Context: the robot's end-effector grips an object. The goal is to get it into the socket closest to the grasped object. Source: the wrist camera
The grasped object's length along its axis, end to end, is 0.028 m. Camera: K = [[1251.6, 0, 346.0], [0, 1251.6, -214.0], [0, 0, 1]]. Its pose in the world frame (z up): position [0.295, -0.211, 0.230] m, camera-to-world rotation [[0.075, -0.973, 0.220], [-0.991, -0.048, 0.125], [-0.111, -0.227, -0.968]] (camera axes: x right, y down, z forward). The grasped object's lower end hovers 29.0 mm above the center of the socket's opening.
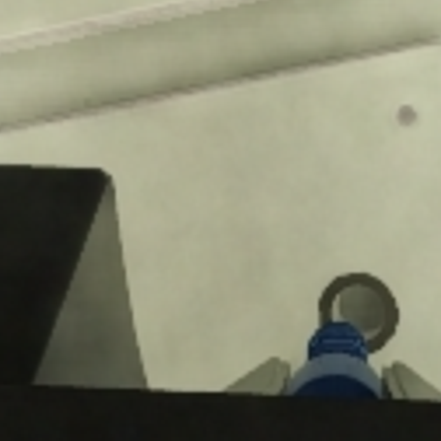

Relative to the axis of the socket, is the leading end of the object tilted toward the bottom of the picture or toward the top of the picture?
Up
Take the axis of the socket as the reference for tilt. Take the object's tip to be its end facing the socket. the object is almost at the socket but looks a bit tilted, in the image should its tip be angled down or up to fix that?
its tip should be angled down.
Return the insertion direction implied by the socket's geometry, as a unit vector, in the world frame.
[0.00, 0.00, -1.00]
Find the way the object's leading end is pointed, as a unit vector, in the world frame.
[0.11, 0.11, -0.99]
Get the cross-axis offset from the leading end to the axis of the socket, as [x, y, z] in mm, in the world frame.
[-0.1, 0.1, 0.0]
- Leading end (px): (337, 351)
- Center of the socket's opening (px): (358, 313)
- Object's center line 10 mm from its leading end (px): (336, 377)
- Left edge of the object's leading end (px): (306, 351)
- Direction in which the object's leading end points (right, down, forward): [0.00, 0.11, 0.99]
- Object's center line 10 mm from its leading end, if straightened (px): (328, 367)
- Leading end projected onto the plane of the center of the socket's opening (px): (358, 313)
